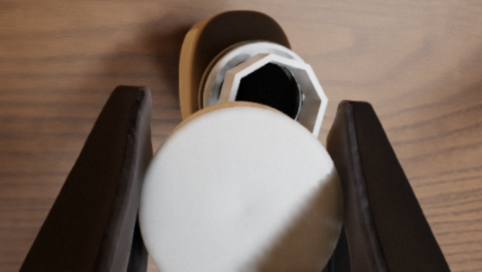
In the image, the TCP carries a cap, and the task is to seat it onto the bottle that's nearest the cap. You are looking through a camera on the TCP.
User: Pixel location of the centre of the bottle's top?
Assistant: [277, 107]

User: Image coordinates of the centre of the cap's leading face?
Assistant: [238, 188]

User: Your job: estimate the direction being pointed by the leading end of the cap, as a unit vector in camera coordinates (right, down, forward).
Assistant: [-0.04, -0.03, 1.00]

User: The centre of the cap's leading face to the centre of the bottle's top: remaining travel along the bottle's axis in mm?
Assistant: 29 mm

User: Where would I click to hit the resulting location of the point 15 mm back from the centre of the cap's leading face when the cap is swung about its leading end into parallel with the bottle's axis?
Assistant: [258, 217]

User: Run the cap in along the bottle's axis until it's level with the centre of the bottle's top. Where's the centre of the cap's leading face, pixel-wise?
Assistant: [214, 154]

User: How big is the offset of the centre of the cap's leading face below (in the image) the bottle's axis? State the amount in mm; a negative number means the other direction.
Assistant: 10

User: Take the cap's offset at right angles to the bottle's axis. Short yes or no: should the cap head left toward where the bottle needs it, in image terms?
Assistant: No

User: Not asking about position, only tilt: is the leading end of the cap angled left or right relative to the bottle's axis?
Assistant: Right

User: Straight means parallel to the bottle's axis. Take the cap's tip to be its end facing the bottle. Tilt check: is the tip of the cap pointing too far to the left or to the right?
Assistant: right

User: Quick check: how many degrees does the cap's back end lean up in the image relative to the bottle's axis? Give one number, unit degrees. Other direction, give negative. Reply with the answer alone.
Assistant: 5

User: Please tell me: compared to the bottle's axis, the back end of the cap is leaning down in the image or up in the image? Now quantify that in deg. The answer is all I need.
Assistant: Up, 5 deg
